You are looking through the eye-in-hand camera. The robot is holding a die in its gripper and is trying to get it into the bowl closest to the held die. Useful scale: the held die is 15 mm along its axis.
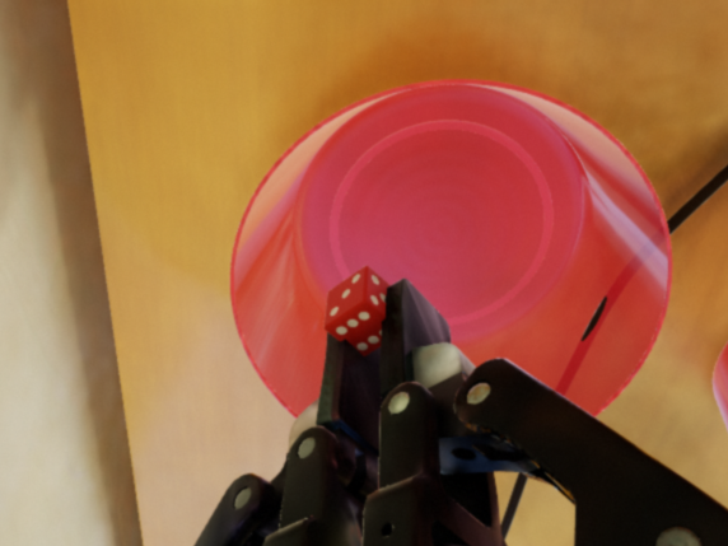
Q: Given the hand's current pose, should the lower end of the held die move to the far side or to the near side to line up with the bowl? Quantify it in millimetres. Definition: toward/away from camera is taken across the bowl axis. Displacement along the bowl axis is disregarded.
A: 7.8 mm to the far side
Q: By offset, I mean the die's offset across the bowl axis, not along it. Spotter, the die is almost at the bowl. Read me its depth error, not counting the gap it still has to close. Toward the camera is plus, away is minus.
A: +7.8 mm
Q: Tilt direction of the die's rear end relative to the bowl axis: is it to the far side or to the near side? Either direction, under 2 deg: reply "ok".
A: Far side
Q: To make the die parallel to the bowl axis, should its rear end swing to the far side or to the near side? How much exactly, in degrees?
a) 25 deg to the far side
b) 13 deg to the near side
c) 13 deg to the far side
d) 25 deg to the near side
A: b
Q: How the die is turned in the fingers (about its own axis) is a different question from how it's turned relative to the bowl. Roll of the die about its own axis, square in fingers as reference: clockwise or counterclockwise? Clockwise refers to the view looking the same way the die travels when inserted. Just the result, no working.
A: Counterclockwise
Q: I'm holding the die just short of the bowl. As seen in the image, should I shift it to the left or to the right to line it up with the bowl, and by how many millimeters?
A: To the right, 21.7 mm
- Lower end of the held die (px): (365, 293)
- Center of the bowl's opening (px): (446, 304)
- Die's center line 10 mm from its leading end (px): (363, 319)
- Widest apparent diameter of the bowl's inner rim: 436 px
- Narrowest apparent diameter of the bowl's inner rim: 377 px
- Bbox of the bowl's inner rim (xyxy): [234, 84, 666, 465]
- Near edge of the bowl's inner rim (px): (443, 83)
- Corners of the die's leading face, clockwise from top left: (326, 291), (366, 263), (403, 295), (363, 321)
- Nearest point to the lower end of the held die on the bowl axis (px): (447, 314)
